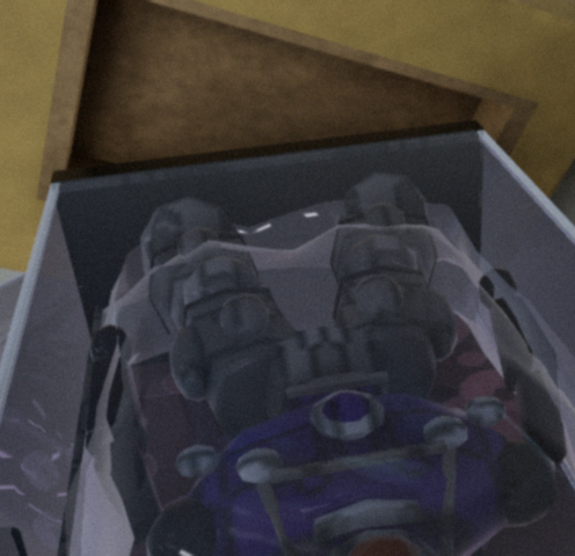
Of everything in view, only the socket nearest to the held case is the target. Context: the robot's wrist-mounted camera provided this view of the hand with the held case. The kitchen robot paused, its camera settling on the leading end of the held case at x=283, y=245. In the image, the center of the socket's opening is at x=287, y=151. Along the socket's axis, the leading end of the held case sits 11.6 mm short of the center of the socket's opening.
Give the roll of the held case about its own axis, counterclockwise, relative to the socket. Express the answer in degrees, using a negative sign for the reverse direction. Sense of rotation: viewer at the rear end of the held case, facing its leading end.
22
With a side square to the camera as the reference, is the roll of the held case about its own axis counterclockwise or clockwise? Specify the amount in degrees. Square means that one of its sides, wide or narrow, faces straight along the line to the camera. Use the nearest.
Clockwise, 8°
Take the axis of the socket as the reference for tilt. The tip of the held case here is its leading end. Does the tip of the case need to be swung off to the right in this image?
Yes.
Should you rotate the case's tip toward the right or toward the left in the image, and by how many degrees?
Toward the right, 5°
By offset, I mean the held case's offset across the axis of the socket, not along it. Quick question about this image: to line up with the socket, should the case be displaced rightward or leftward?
It should be displaced rightward.
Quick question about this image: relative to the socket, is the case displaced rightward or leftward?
It's displaced leftward.
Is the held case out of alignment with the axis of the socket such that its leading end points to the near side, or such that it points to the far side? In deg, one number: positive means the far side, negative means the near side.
11
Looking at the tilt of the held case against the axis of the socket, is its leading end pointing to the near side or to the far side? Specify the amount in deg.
Far side, 11°
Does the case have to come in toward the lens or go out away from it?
in
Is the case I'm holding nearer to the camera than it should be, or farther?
It's farther than it should be.
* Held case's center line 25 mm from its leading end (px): x=299, y=307
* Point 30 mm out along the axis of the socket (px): x=296, y=239
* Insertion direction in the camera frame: [-0.12, -0.66, 0.74]
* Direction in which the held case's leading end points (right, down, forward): [-0.20, -0.50, 0.85]
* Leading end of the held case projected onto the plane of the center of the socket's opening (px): x=280, y=213
